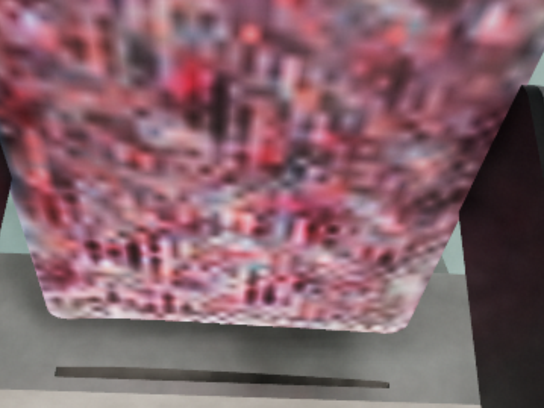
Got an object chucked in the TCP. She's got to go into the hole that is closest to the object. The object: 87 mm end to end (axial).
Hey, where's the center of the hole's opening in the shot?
(225, 376)

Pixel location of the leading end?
(230, 322)

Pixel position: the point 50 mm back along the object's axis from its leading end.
(247, 82)

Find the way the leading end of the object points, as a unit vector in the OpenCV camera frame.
[-0.09, 0.54, 0.84]

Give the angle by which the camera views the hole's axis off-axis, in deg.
31.2 degrees

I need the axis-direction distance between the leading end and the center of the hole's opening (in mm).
12 mm

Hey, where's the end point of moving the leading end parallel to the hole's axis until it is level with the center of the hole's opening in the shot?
(228, 363)

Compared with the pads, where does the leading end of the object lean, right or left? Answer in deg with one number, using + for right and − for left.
0.0

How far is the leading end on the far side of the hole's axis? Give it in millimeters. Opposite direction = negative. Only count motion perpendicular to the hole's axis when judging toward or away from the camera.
+3

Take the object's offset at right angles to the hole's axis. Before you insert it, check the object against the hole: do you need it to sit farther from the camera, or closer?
Closer

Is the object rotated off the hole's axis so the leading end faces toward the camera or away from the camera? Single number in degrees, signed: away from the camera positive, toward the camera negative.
+5.5

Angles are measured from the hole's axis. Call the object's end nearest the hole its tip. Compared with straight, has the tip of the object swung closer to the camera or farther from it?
farther
